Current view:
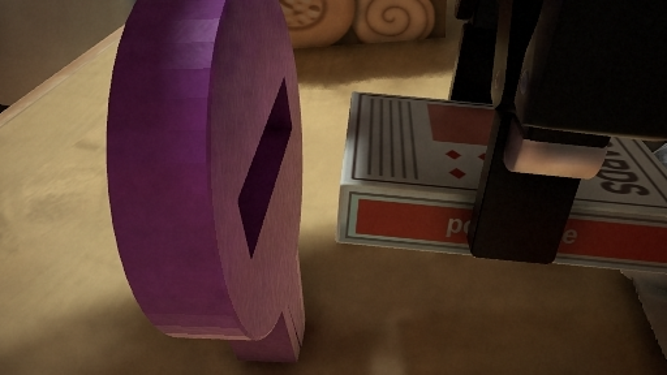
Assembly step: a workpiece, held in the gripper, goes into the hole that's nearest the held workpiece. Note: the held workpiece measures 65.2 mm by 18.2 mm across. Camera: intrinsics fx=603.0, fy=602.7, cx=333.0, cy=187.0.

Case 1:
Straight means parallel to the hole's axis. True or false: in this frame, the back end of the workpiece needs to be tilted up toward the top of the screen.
True

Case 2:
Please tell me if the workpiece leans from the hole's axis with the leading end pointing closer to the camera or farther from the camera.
closer

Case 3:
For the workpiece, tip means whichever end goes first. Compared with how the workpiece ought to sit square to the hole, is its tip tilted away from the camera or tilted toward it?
Toward it

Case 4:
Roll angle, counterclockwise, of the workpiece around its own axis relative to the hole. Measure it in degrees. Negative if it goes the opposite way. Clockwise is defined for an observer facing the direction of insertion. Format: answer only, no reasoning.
-8

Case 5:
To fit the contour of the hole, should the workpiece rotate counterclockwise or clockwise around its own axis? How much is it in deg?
8 degrees counterclockwise

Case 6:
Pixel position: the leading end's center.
(344,157)

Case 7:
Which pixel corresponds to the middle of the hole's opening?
(269,157)

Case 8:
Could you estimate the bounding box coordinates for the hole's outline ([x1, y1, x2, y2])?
[237, 75, 292, 261]

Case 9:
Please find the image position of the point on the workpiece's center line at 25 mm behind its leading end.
(427,164)

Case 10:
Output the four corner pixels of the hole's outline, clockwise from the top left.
(284,75), (292,128), (251,261), (237,200)

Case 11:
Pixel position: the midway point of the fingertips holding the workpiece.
(485,199)

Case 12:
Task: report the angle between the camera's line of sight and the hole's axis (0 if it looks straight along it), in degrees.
76

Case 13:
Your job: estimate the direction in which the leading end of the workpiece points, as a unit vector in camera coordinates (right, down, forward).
[-1.00, -0.09, 0.03]

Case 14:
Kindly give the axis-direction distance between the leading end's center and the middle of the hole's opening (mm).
23.1

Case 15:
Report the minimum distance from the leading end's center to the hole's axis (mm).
0.3

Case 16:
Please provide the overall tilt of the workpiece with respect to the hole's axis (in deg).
8
